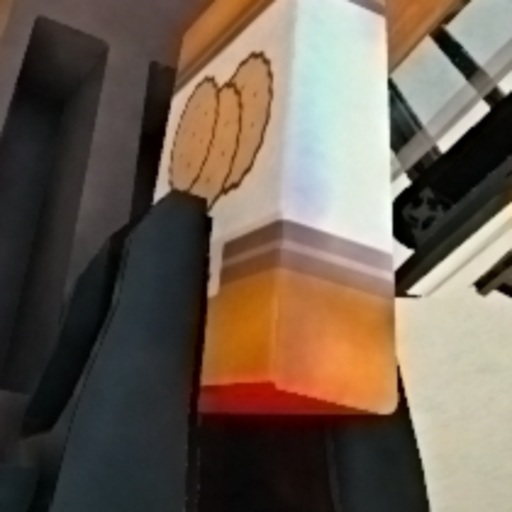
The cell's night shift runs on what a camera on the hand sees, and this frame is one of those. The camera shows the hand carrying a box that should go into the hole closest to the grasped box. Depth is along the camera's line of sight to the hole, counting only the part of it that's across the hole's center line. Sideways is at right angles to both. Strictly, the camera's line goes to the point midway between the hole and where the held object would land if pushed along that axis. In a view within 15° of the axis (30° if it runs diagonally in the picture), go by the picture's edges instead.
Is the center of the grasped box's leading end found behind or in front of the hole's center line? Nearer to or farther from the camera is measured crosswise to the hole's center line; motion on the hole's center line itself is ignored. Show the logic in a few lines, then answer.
Leading end at (193, 196), hole at (171, 213)
Gap along the axis ≈ 6.6 mm
Pushed straight in, it lands at (177, 208)
Its miss has a component of 7.5 px away from the viewer
Scale that way ≈ 4.02 px/mm
Offset = 7.5 / 4.02 = 1.9 mm
Final answer: Behind
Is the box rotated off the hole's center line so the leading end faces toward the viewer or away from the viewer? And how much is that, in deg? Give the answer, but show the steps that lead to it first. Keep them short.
Leading end at (193, 196)
30 mm back along its center line: (274, 147)
If it were straight, that would be at (284, 125)
The difference has a component of 19.5 px toward the viewer
At about 4.12 px/mm, that's 19.5 / 4.12 = 4.7 mm
Its tail end leans asin(4.7 / 30) = 9° that way, so its leading end points away from the viewer
Final answer: 9° away
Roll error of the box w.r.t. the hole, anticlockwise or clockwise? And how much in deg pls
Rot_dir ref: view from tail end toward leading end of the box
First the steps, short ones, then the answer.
Across its leading end, its midline runs from (162, 404) to (216, 45)
Matched to the hole, that would run from (166, 405) to (213, 44)
So it's rolled about 1° clockwise
Final answer: 1° clockwise
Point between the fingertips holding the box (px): (231, 249)
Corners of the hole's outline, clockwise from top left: (149, 58), (215, 84), (202, 429), (105, 410)
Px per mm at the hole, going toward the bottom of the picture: 5.1
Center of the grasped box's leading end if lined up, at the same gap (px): (187, 200)
